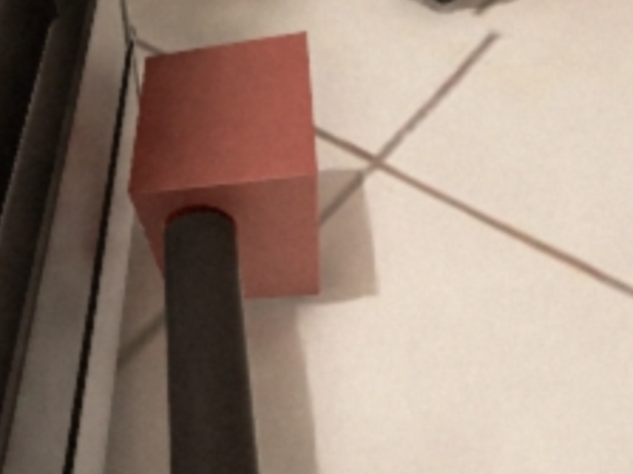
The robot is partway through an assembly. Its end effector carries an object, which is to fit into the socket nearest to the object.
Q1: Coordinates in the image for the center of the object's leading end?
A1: (199, 235)
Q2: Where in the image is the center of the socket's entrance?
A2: (199, 230)
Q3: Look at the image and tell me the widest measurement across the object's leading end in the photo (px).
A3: 74
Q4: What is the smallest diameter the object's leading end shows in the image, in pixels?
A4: 46
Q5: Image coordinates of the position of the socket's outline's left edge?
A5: (161, 228)
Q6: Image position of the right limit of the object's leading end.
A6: (236, 234)
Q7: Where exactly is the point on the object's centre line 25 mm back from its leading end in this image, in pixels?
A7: (205, 320)
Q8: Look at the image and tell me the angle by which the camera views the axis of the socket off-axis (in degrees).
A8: 51
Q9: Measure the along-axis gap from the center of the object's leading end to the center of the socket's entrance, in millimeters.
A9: 5.3
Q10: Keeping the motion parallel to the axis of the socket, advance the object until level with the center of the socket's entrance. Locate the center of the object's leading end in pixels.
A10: (200, 219)
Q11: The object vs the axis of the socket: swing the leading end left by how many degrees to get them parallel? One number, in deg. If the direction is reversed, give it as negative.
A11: -5
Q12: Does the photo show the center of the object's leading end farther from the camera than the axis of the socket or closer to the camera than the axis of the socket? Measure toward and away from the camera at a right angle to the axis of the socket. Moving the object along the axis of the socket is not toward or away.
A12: Closer
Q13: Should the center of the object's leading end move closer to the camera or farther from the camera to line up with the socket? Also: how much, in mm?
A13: 4.5 mm farther
